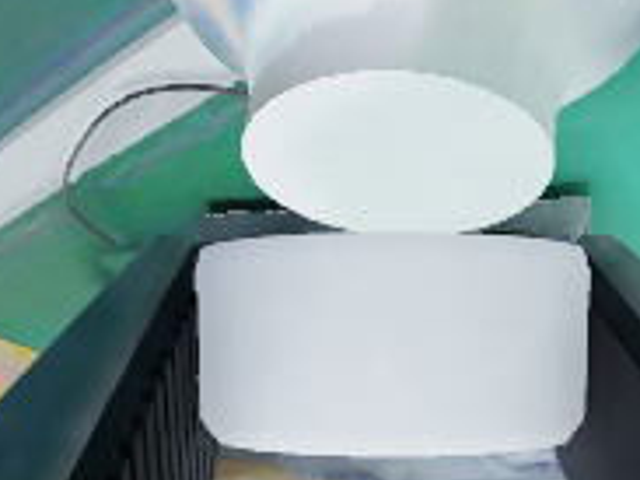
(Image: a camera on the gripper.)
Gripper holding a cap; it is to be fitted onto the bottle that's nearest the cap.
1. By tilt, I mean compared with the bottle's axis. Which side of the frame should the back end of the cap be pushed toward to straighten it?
Left
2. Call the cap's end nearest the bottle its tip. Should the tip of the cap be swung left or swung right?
It should be swung right.
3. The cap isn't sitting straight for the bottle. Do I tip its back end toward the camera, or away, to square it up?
Toward
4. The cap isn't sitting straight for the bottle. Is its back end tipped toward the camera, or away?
Away
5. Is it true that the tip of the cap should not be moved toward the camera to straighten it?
Yes
